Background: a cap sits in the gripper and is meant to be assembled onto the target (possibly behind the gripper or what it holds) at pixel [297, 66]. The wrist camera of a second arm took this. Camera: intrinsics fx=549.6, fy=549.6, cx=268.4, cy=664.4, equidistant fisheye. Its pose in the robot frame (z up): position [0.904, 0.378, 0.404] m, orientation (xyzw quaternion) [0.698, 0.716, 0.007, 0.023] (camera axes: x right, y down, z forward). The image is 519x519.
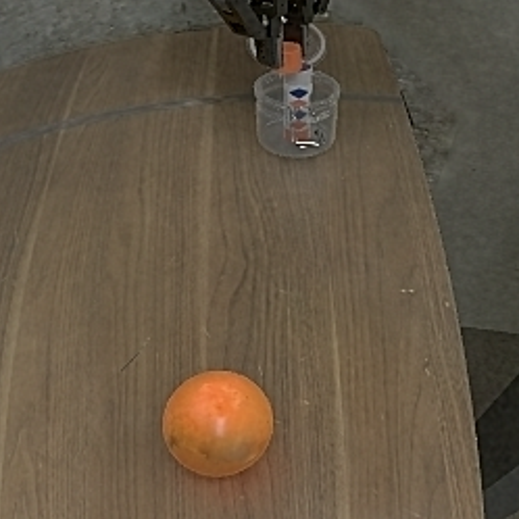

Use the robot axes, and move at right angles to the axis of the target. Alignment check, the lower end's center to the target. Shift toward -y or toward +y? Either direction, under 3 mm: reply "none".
+y
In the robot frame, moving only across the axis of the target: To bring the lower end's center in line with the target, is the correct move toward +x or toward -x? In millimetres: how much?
Hard to tell from this view: probably between 20 mm -x and 1 mm -x. I'd look again from closer, or from another side.
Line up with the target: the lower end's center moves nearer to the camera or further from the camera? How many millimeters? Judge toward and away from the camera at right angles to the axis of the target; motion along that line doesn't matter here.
Can't tell exactly from this view: probably between 4 mm nearer and 15 mm further. A closer look or another angle would help.
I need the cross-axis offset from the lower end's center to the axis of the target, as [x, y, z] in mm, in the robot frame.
[-12.1, 10.2, 0.0]
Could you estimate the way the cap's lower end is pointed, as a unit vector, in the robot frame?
[0.02, 0.05, -1.00]
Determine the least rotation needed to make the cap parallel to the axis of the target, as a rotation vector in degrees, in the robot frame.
[-3, 1, 0]
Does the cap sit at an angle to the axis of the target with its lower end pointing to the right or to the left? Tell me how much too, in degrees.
right, 3°
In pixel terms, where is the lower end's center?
[286, 67]
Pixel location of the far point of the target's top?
[297, 60]
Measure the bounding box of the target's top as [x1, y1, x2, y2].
[283, 60, 311, 72]
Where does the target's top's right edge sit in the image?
[312, 66]
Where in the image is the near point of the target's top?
[298, 72]
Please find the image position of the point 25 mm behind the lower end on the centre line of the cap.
[285, 46]
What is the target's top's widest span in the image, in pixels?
28 px
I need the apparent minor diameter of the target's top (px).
11 px
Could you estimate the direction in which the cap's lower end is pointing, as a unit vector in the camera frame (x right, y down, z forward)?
[0.07, -0.02, 1.00]
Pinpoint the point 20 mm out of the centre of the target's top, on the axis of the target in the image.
[298, 50]
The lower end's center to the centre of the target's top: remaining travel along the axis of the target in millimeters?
Unclear from this far: probably 0 to 23 mm. A closer look would settle it.
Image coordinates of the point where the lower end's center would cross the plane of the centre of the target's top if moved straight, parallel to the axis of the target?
[286, 71]
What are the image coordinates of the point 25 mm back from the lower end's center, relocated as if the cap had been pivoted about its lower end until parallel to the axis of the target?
[286, 46]
